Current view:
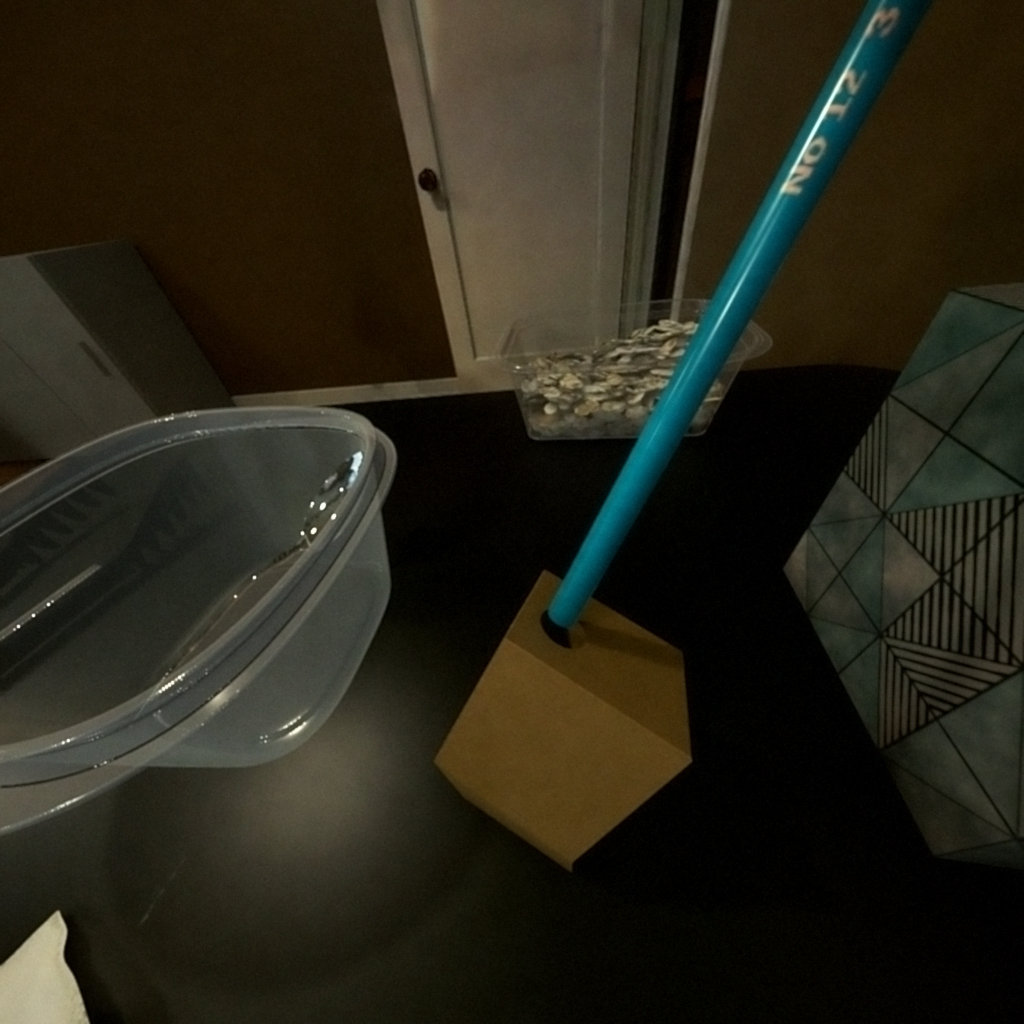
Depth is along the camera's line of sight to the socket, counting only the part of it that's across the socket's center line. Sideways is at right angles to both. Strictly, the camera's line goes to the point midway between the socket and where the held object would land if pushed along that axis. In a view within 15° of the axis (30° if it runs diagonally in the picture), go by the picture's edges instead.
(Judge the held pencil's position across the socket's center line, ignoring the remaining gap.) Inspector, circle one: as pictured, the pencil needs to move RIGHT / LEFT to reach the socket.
Right

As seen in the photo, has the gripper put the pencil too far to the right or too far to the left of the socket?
It has put it too far to the left.

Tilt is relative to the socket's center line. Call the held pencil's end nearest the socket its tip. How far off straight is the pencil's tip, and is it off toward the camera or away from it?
3°, toward the camera

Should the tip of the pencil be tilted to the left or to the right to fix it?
The tip should be tilted to the left.

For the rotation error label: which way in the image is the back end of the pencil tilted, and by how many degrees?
Left, 3°

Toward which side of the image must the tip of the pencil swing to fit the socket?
Left
